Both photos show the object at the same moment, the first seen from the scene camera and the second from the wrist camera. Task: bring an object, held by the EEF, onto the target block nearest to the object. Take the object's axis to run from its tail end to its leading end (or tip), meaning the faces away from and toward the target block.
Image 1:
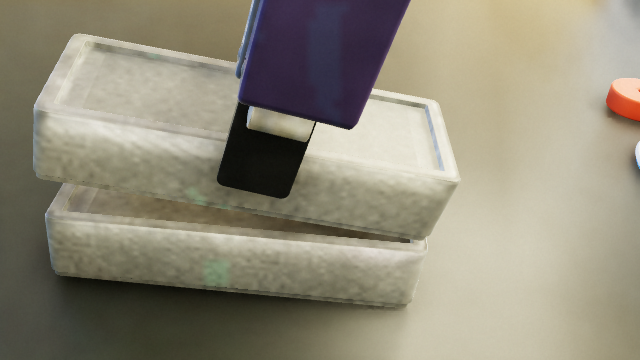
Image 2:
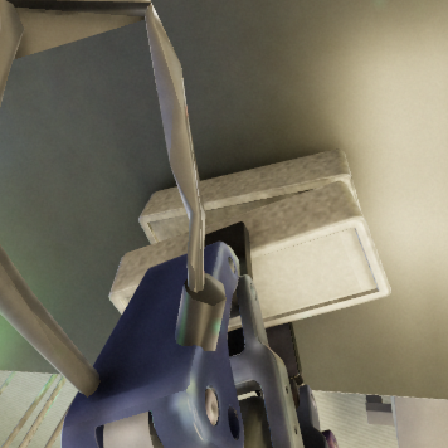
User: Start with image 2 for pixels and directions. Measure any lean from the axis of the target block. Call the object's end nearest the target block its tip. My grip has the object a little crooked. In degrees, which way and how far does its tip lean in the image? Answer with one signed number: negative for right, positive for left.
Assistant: 8.5°
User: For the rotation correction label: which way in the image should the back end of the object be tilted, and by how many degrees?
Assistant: Left, 8.5°
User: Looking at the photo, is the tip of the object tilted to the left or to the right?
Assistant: To the left.
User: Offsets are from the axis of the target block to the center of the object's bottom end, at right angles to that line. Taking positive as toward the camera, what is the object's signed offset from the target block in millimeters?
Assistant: -2.8 mm
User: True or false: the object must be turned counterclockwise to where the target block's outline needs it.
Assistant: False
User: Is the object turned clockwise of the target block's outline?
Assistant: No.
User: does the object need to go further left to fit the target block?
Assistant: yes
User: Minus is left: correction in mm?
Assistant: -0.6 mm
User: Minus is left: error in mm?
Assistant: 0.6 mm
